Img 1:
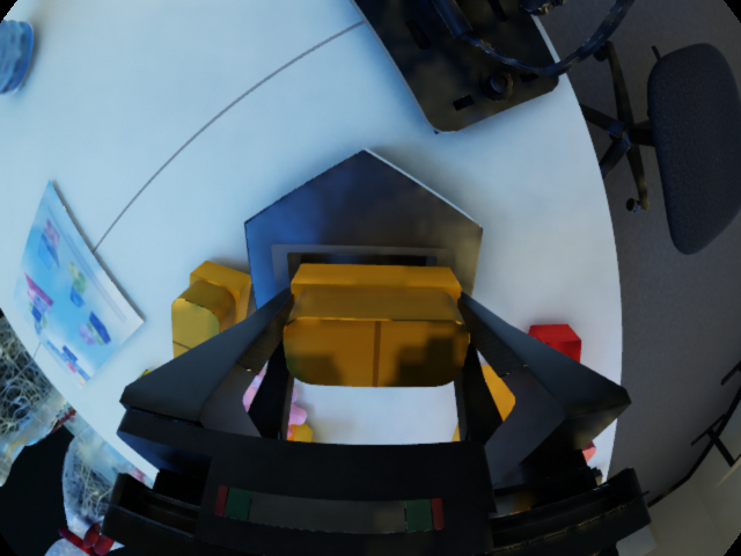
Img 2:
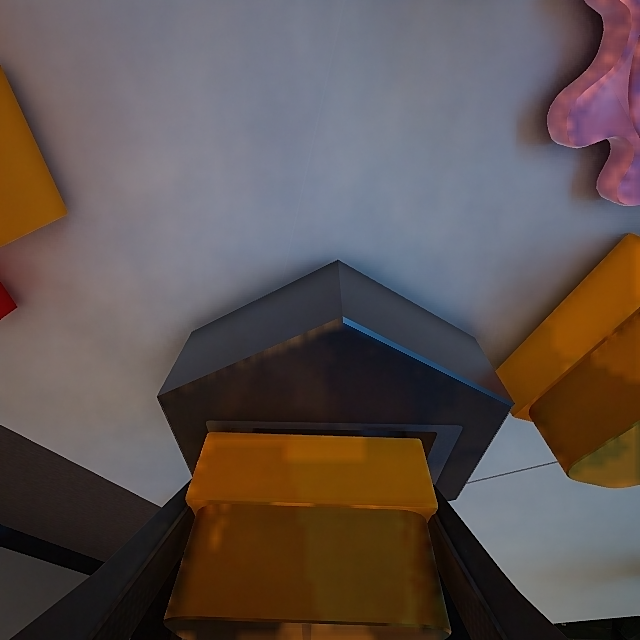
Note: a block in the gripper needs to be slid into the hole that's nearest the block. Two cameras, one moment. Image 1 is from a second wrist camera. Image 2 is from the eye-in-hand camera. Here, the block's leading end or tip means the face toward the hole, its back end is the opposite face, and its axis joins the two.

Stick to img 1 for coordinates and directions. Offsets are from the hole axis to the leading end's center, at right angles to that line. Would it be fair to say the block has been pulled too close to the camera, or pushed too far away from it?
pushed
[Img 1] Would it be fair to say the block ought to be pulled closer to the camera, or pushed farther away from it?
pulled
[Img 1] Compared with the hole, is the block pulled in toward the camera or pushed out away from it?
Pushed out
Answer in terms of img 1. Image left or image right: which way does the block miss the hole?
Image right
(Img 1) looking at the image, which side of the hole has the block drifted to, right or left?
right
